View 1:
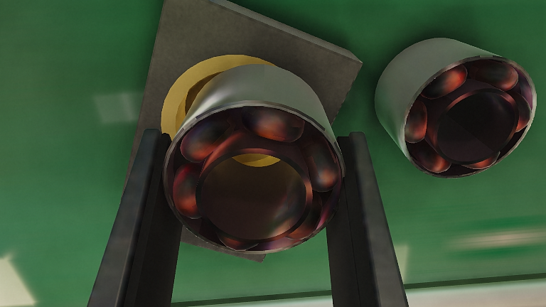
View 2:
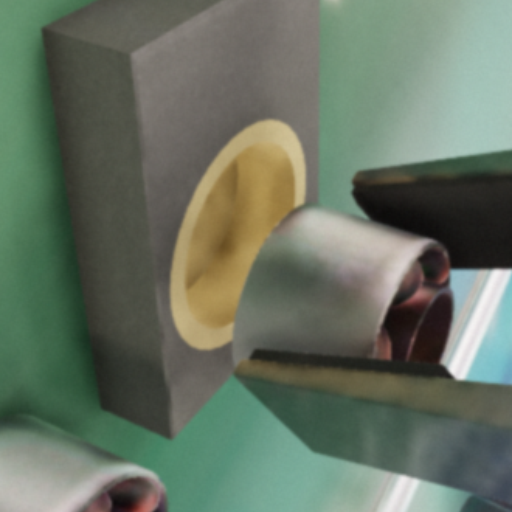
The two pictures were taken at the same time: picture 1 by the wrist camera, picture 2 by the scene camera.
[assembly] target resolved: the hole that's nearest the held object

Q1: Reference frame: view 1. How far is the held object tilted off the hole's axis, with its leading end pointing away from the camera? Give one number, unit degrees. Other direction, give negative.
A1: -1

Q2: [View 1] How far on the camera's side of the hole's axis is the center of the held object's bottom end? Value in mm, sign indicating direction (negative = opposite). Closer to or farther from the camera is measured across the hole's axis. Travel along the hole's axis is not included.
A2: 7.3

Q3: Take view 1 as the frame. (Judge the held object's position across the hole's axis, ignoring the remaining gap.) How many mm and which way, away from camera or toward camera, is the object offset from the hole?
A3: 7.3 mm toward the camera.

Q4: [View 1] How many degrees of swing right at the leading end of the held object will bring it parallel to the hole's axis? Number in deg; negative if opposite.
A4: 0
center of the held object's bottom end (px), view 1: (257, 132)
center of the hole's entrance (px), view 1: (238, 131)
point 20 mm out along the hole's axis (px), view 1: (233, 157)
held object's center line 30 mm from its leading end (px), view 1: (255, 183)
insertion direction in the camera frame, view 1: [-0.02, -0.47, 0.88]
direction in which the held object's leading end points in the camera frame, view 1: [-0.02, -0.48, 0.88]
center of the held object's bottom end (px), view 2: (285, 294)
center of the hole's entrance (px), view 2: (244, 235)
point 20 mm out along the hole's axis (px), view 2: (317, 261)
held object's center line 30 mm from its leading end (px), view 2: (401, 335)
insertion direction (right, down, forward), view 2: [-0.90, -0.28, 0.35]
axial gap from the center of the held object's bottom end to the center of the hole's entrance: 14.4 mm
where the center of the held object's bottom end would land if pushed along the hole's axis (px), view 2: (234, 275)
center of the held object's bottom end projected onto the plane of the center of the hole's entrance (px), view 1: (258, 115)
